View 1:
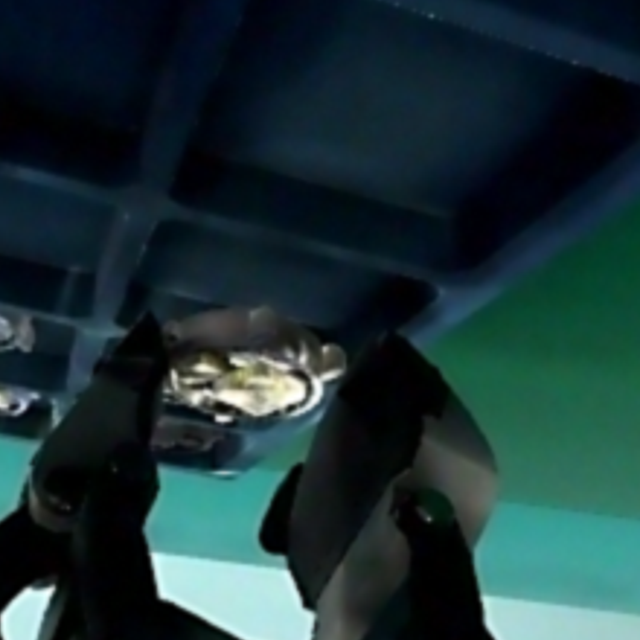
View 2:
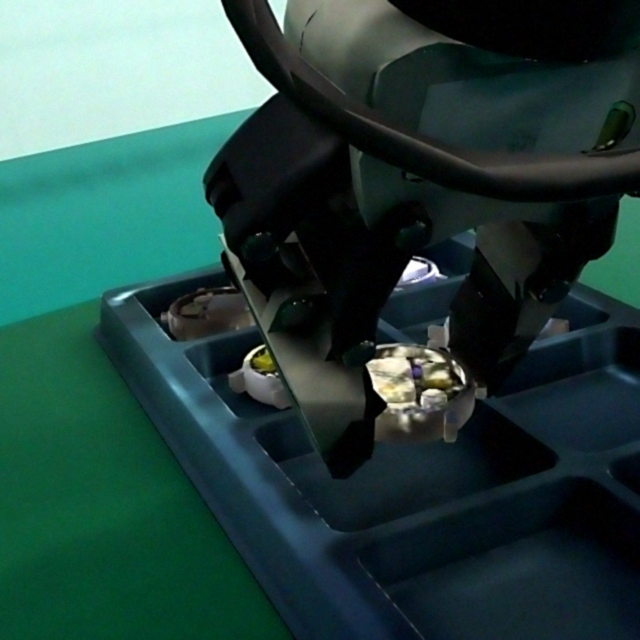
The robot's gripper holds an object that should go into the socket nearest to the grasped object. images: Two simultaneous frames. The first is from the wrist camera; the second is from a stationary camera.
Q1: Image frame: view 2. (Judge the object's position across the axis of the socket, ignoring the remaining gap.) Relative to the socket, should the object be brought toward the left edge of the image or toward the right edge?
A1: It should be brought toward the left edge.
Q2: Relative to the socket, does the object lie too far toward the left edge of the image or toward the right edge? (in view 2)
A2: It lies too far toward the right edge.
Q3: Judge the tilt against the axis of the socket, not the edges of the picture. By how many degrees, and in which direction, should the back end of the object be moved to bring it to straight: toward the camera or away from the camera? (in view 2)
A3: 5°, away from the camera
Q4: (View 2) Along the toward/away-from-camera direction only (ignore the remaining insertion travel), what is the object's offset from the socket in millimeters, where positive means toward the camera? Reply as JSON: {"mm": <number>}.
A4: {"mm": -2}
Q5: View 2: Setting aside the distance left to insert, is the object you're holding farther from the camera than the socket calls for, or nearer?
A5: Farther
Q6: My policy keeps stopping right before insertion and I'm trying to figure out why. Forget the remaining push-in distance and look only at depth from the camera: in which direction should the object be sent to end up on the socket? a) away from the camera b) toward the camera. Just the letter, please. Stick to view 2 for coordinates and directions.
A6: b
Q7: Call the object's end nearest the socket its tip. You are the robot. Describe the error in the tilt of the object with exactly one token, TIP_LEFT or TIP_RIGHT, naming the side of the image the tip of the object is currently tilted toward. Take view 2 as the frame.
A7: TIP_LEFT
